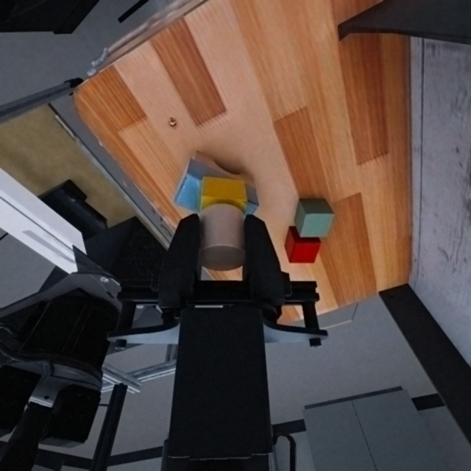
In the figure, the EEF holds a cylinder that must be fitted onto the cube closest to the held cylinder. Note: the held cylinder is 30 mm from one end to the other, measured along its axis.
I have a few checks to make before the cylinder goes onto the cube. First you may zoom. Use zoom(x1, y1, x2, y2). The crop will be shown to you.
zoom(160, 170, 280, 290)
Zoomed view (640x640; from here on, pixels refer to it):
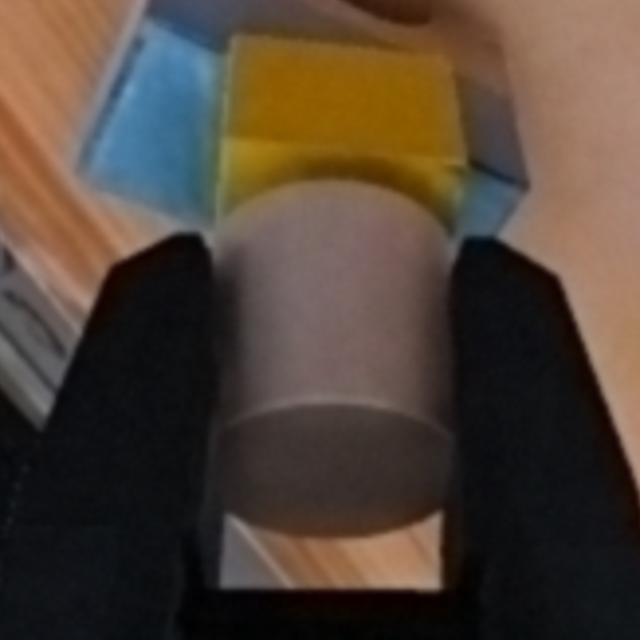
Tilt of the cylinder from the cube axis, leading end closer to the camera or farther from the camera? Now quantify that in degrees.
Closer, 14°
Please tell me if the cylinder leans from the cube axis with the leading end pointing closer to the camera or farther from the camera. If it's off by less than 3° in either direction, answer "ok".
Closer
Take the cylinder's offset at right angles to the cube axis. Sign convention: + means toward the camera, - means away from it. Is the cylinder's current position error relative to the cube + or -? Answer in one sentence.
The error is +.
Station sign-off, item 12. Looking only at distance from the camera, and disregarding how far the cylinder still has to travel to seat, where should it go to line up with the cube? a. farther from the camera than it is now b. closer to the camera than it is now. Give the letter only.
a
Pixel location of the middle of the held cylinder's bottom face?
(331, 258)
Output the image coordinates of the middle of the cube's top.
(333, 253)
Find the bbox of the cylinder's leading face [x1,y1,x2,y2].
[207, 173, 453, 331]
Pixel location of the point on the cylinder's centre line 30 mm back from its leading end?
(328, 474)
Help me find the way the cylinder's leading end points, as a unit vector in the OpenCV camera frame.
[-0.02, -0.81, 0.59]
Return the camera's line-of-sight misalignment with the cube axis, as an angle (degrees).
35°
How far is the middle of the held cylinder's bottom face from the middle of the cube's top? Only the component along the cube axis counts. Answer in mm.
5.4 mm
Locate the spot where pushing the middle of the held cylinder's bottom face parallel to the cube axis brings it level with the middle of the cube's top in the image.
(330, 232)
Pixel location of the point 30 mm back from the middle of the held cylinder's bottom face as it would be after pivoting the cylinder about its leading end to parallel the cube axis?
(334, 429)
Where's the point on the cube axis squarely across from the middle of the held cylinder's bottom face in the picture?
(333, 279)
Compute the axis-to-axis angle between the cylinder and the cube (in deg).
14°
